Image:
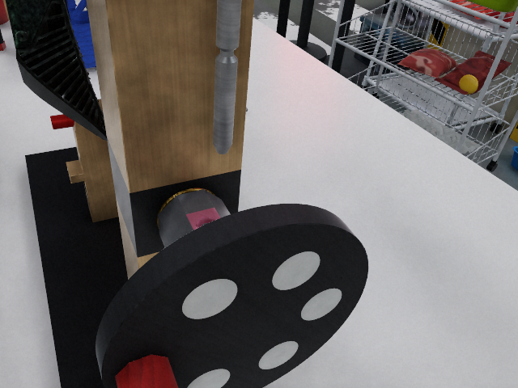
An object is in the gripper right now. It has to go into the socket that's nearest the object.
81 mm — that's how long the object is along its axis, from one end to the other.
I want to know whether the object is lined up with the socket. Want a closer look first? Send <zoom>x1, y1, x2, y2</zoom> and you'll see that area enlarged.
<zoom>70, 0, 320, 250</zoom>
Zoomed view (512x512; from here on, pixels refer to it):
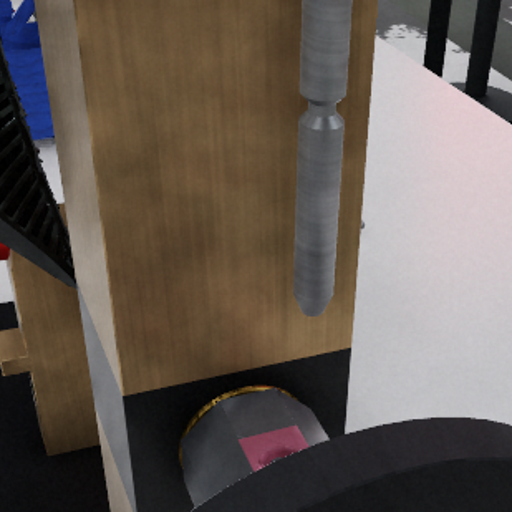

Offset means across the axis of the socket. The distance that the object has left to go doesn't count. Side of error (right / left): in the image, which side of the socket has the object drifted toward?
Right

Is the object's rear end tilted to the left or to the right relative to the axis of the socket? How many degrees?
0°
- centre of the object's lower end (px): (312, 311)
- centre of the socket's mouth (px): (284, 462)
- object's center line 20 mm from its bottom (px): (318, 192)
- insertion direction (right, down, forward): [-0.09, 0.77, 0.64]
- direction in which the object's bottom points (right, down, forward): [-0.09, 0.76, 0.64]
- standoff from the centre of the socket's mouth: 31.1 mm
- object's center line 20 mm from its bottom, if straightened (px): (317, 191)
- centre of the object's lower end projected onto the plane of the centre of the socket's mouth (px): (306, 459)
